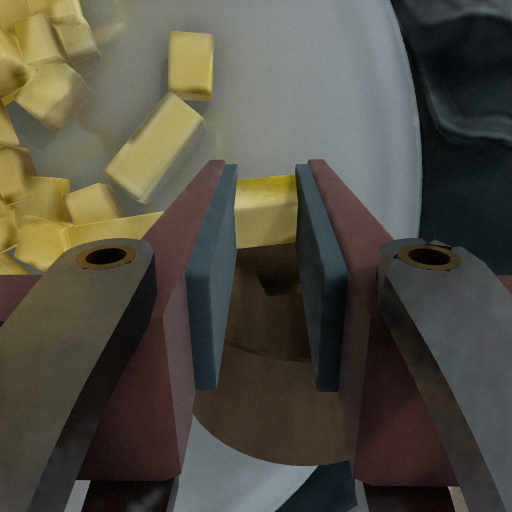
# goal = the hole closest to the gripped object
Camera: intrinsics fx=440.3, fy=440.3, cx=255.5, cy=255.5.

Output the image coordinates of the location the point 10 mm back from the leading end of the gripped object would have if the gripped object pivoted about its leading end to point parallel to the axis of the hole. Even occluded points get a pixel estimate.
(263, 193)
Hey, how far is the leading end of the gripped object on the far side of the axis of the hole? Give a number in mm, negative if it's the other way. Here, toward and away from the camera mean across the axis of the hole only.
5
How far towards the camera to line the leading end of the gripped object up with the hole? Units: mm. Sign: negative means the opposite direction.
5
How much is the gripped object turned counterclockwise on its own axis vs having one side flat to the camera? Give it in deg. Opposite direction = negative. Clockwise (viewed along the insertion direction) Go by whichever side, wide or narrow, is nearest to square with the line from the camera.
15
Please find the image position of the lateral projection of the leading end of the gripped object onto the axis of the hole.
(302, 241)
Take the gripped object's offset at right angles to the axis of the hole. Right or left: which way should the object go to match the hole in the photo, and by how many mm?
Right, 10 mm
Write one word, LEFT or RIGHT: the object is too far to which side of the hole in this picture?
LEFT
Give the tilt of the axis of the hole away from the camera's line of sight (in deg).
60
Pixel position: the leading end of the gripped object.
(262, 230)
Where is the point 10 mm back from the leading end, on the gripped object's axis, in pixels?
(263, 196)
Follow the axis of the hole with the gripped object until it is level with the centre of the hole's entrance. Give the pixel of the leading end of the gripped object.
(261, 264)
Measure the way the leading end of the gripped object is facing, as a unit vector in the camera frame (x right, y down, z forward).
[-0.03, 0.77, 0.64]
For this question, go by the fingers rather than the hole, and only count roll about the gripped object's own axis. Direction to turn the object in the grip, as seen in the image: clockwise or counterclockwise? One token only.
clockwise
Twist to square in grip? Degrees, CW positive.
+13°
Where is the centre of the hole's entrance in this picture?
(300, 275)
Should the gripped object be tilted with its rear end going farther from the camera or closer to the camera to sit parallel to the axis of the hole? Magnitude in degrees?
12 degrees farther
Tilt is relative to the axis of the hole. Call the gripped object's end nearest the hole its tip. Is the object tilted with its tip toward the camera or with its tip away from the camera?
It's tilted 12° with its tip away from the camera.
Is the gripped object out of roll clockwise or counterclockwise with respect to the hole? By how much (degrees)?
1 degree clockwise
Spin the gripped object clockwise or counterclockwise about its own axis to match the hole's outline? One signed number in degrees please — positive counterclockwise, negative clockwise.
1
